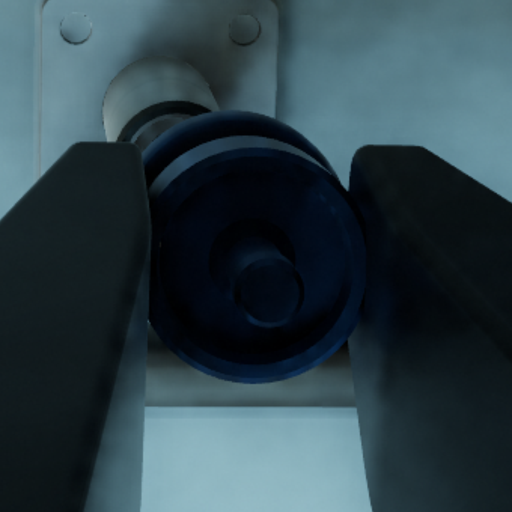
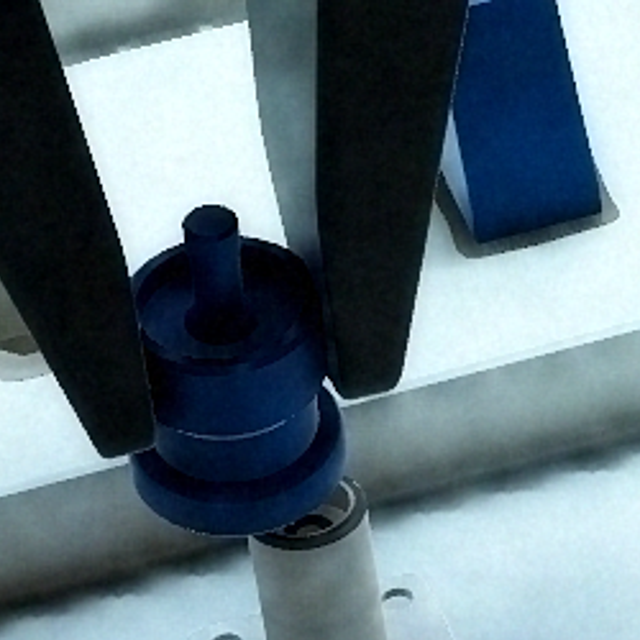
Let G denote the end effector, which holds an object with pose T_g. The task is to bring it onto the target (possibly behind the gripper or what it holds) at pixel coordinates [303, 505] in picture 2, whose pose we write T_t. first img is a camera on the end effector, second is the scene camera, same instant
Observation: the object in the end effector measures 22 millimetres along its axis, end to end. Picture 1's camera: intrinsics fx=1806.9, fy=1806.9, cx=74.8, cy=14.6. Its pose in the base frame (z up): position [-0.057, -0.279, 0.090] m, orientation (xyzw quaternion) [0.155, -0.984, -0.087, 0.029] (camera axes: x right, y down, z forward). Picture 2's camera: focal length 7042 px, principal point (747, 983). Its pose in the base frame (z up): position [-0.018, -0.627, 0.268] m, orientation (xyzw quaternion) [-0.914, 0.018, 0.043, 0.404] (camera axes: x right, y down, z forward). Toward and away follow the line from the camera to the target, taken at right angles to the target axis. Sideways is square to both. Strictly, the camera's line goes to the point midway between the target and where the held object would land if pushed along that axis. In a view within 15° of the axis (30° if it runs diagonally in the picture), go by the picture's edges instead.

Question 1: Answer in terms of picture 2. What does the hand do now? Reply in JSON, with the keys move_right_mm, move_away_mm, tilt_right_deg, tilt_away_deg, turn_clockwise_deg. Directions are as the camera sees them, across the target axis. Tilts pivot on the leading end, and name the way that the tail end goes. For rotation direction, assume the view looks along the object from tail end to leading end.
{"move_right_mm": 3.8, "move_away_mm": -2.7, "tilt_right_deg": -2, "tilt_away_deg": 7, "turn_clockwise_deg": 0}
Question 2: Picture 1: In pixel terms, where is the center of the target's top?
(176, 164)
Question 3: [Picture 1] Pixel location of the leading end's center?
(230, 222)
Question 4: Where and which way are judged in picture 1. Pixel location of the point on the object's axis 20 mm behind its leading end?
(265, 284)
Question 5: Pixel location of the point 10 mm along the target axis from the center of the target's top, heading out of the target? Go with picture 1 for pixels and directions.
(190, 207)
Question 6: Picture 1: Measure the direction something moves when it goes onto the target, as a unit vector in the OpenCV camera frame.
[-0.03, -0.18, 0.98]
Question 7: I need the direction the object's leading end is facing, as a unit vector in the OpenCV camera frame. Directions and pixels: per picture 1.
[-0.01, -0.05, 1.00]
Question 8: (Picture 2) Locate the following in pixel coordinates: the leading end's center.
(239, 464)
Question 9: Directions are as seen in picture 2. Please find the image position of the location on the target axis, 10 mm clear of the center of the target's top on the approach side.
(283, 388)
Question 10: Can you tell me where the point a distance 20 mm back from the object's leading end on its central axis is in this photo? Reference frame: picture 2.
(213, 246)
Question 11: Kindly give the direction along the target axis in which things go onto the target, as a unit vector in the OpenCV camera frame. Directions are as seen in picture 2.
[0.09, 0.74, 0.67]
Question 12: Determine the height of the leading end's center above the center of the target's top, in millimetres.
2 mm
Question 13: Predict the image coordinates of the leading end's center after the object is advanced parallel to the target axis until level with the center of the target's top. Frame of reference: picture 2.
(244, 490)
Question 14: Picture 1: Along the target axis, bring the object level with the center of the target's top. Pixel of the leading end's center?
(226, 212)
